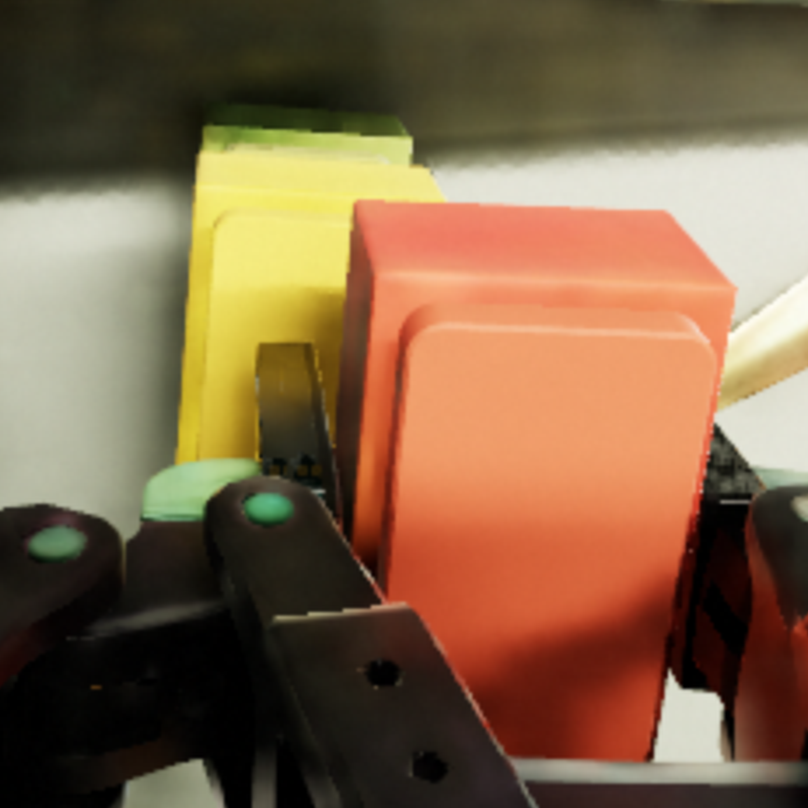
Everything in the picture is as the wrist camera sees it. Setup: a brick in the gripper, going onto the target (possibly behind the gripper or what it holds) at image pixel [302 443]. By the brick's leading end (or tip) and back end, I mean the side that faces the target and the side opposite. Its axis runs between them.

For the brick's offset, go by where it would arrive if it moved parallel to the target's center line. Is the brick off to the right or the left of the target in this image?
The right

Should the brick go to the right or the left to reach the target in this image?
The left

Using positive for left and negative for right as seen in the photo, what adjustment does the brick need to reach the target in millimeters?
+19.0 mm

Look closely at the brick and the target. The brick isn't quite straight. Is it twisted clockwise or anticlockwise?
anticlockwise

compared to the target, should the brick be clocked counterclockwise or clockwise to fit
clockwise

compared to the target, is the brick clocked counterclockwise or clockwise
counterclockwise

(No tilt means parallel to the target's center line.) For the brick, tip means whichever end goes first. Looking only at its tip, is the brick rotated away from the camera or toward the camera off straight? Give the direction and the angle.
Toward the camera, 6°

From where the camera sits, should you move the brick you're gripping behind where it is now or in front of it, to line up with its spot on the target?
Behind

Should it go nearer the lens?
No
